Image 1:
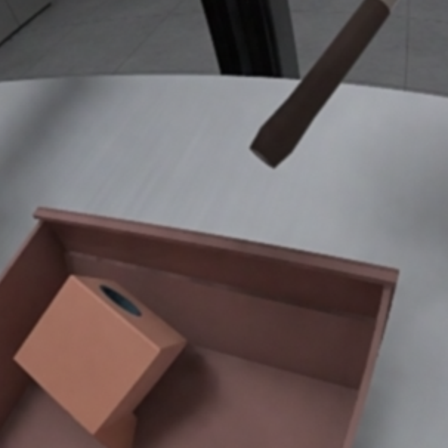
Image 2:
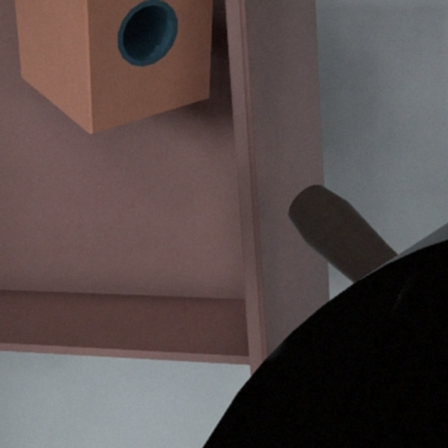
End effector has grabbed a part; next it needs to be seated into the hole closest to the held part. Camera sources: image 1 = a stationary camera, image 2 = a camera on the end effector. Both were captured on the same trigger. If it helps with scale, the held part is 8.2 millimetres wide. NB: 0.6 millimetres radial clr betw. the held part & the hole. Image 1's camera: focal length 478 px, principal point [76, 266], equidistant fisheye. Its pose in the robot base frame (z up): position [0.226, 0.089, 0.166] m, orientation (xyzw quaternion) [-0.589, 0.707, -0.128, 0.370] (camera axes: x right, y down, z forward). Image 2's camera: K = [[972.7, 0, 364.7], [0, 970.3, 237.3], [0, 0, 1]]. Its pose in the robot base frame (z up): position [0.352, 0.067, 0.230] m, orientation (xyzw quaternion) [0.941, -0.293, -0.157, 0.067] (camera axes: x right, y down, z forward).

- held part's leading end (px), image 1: [261, 158]
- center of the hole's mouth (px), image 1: [120, 300]
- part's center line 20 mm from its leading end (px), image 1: [317, 86]
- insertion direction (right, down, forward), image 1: [-0.55, 0.81, 0.20]
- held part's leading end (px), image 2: [307, 204]
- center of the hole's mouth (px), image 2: [148, 33]
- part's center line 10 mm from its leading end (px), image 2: [352, 246]
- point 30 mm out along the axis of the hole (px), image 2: [266, 114]
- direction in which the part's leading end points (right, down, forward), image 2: [-0.64, -0.59, 0.50]
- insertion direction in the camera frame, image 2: [-0.69, -0.50, 0.53]
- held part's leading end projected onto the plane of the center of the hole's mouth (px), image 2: [139, 79]
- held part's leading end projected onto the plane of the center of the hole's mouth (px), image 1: [145, 323]

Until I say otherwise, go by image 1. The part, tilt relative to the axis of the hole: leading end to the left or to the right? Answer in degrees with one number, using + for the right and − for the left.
-5

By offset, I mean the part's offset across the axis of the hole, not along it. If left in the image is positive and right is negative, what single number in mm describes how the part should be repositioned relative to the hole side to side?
+7.2 mm

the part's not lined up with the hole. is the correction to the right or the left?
to the left

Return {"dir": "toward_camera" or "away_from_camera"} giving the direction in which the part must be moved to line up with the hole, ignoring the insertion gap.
{"dir": "away_from_camera"}

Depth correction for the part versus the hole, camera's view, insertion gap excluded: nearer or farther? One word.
farther

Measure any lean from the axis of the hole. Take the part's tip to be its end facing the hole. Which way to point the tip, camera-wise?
Toward the camera.

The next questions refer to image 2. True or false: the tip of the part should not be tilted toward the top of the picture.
True

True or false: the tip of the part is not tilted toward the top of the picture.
False

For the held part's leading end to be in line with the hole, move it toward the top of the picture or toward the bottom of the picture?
up

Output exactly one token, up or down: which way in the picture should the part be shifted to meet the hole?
up
